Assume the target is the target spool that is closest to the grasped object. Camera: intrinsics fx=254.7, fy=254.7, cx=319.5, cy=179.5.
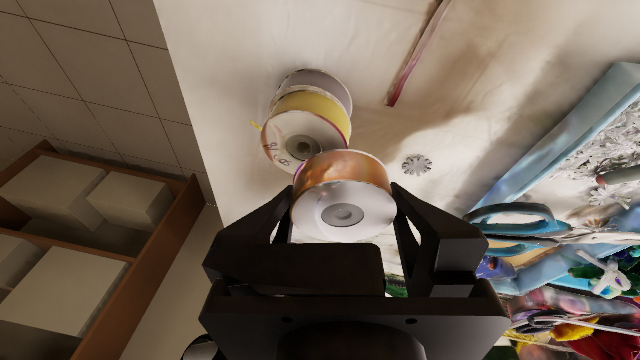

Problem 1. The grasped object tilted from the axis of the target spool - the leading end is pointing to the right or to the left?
left
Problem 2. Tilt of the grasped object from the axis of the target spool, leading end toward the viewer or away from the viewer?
away
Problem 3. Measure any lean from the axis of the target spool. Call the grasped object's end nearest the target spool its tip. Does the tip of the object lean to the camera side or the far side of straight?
It leans to the far side, by 3°.
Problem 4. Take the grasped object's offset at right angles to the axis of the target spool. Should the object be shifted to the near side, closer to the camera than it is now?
Yes
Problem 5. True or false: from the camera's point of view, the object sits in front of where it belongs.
False
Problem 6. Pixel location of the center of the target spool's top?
[303, 148]
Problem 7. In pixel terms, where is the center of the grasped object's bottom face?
[340, 185]
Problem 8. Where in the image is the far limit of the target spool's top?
[299, 176]
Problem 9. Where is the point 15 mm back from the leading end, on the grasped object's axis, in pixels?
[341, 201]
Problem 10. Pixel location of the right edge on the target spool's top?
[347, 158]
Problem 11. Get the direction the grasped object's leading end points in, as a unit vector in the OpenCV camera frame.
[0.01, -0.74, 0.67]
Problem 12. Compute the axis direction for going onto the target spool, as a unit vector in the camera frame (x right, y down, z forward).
[0.17, -0.76, 0.63]
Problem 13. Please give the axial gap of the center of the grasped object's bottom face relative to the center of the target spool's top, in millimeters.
25.6
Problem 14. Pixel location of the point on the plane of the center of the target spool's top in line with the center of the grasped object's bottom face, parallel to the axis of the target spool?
[344, 159]
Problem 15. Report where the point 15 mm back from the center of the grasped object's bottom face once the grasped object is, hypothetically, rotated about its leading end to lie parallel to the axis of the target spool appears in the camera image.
[338, 201]
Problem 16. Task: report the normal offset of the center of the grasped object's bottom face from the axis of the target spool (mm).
33.1
